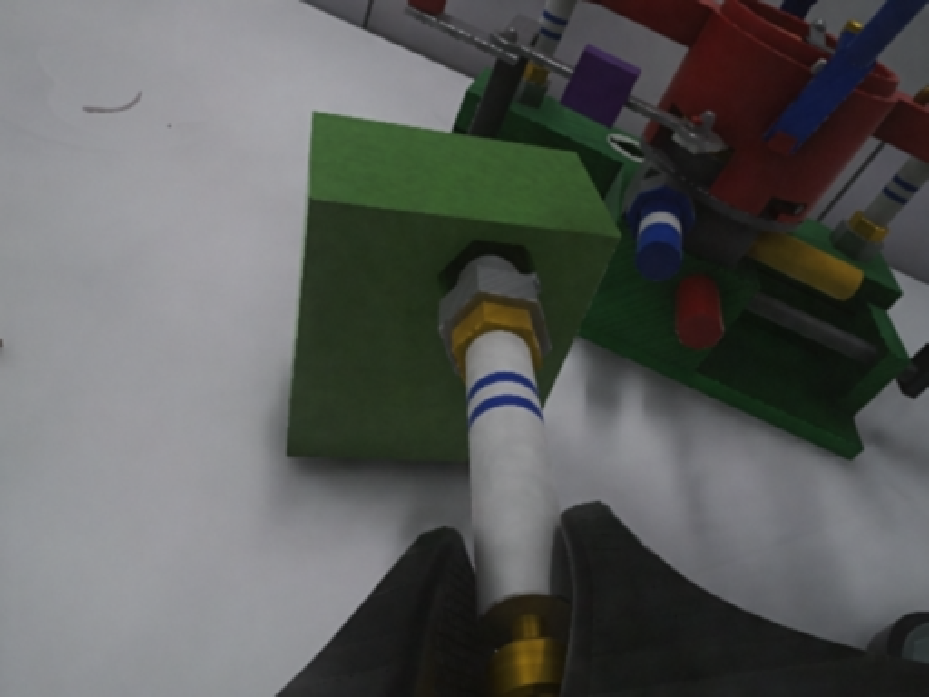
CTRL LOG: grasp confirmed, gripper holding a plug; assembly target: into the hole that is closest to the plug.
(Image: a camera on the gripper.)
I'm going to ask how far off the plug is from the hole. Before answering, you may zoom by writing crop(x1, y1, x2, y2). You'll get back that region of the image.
crop(180, 80, 760, 660)
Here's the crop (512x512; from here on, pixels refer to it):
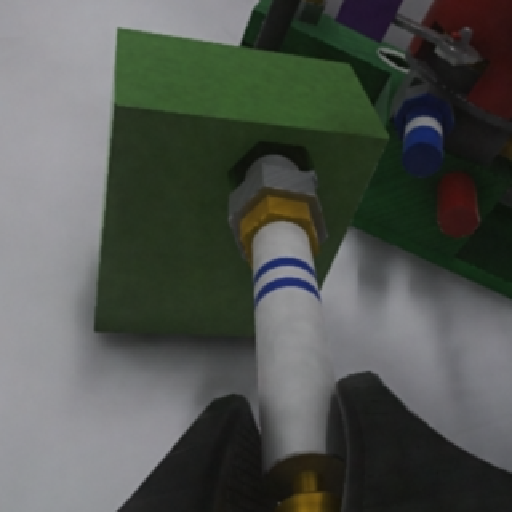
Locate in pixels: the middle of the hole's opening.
x=271, y=176
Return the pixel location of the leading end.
x=272, y=177
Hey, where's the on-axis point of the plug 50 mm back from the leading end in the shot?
x=285, y=283
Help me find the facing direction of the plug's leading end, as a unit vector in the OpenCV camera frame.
[-0.02, -0.54, 0.84]
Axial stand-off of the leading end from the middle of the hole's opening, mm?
8.3 mm
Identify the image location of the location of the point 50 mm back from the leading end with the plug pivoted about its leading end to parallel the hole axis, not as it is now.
x=310, y=313
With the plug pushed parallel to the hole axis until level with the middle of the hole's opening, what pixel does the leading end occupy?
x=267, y=159
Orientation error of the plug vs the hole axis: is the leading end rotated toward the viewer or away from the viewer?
Away
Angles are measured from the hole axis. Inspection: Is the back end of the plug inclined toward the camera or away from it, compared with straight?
The back end is inclined 12° toward the camera.
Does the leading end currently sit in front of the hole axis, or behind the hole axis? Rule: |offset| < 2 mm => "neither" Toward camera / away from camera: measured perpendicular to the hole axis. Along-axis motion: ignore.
In front
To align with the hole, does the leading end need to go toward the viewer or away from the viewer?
Away
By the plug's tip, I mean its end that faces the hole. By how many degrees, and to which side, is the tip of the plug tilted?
4° to the right
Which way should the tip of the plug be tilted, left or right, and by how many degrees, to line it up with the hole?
Left, 4 degrees
